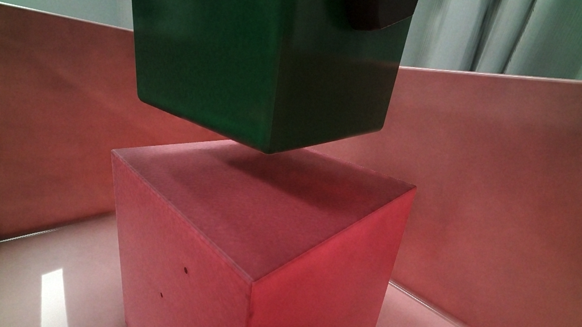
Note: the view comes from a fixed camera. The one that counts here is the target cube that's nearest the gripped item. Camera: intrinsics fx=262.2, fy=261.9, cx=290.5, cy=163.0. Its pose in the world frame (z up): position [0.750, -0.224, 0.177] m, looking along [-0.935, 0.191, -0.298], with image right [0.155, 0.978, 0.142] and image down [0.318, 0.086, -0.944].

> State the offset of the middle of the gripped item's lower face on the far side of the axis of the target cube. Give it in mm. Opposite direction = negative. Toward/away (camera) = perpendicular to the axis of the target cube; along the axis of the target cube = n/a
5.5
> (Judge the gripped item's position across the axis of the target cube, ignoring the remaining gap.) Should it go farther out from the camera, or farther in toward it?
Farther in toward the camera, 5.5 mm.
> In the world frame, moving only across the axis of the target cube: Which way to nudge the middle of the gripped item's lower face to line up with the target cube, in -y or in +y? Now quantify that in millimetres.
+y, 1.6 mm
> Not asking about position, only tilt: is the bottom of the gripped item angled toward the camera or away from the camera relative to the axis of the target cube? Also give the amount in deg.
away, 2 degrees
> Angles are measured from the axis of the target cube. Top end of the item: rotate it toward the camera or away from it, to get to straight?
Away
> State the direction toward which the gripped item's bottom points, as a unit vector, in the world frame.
[-0.04, 0.01, -1.00]
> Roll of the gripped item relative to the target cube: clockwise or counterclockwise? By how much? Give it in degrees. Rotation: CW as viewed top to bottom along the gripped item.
counterclockwise, 4 degrees
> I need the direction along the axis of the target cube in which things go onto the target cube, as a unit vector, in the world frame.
[0.00, 0.00, -1.00]
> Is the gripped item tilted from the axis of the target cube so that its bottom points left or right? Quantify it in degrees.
0 degrees
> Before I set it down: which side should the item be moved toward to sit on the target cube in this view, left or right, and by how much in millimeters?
Right, 2.2 millimeters
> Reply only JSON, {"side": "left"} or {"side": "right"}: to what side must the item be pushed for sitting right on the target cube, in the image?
{"side": "right"}
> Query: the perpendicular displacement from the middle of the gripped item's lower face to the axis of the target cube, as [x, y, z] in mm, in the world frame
[5.7, 1.6, 0.0]
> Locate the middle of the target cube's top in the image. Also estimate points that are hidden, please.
(269, 167)
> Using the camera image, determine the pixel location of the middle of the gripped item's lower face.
(266, 118)
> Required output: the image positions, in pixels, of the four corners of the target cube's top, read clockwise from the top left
(106, 146), (273, 135), (419, 186), (252, 282)
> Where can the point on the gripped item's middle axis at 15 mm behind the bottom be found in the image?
(273, 60)
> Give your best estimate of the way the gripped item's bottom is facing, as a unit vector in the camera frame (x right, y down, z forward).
[-0.14, 0.93, 0.33]
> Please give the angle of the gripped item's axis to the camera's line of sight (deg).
79 degrees
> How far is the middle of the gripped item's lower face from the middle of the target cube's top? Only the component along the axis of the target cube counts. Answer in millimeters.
12.1 mm
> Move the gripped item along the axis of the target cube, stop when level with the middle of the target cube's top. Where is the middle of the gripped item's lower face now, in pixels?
(262, 160)
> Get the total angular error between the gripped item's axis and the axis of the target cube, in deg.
2 degrees
